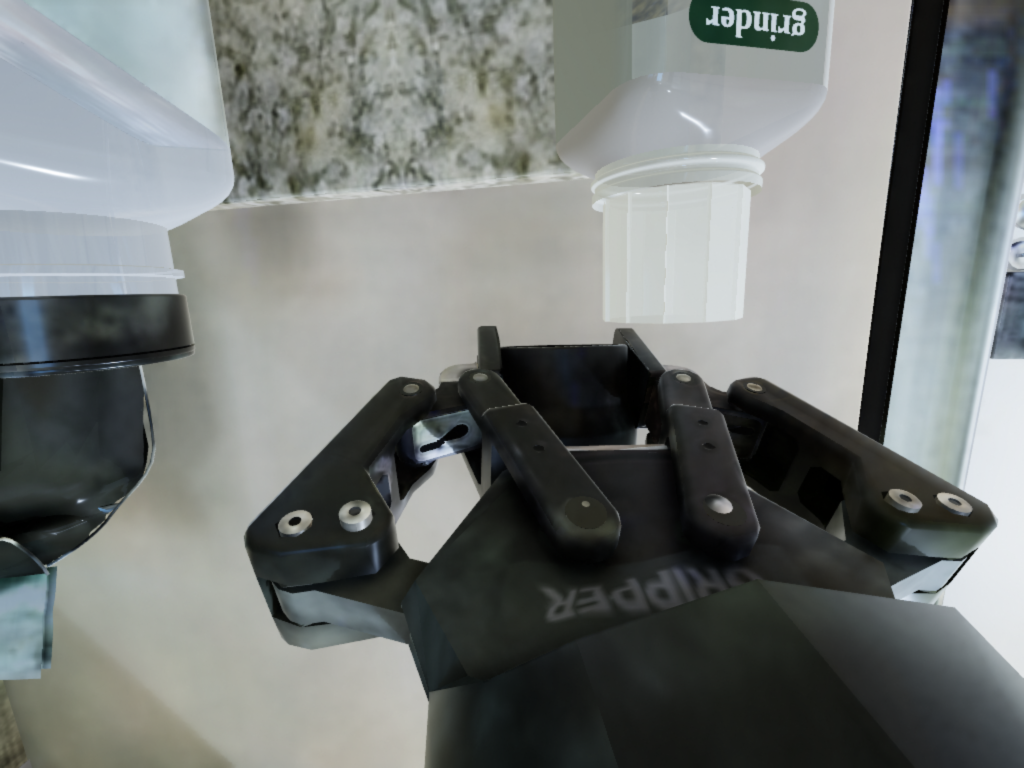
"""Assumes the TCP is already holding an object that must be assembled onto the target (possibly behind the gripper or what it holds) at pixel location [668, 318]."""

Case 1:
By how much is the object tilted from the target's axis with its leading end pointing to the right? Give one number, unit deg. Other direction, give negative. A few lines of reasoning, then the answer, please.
Leading end at [558, 345]
30 mm back along its center line: [560, 428]
If it were straight, that would be at [560, 426]
The difference has a component of 1.2 px to the right
At about 2.74 px/mm, that's 1.2 / 2.74 = 0.4 mm
Its rear end leans asin(0.4 / 30) = 1° that way, so its leading end points to the left
So: -1
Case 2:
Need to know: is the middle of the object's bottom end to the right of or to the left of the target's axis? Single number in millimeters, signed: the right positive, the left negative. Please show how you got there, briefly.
Leading end at [558, 345], target at [668, 318]
Gap along the axis ≈ 9.1 mm
Pushed straight on, it lands at [558, 319]
Its miss has a component of 109.8 px to the left
Scale that way ≈ 3.08 px/mm
Offset = 109.8 / 3.08 = 35.6 mm
So: -35.6
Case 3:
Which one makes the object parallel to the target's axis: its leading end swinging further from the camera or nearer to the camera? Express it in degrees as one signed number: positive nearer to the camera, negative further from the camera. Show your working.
Leading end at [558, 345]
30 mm back along its center line: [560, 428]
If it were straight, that would be at [560, 426]
The difference has a component of 2.6 px nearer to the camera
At about 0.87 px/mm, that's 2.6 / 0.87 = 3.0 mm
Its rear end leans asin(3.0 / 30) = 6° that way, so its leading end points further from the camera
So: 6
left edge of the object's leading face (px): [494, 346]
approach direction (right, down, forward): [-0.03, -0.98, -0.20]
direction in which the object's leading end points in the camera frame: [-0.03, -0.99, -0.10]
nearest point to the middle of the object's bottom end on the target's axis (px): [667, 347]
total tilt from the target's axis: 6°
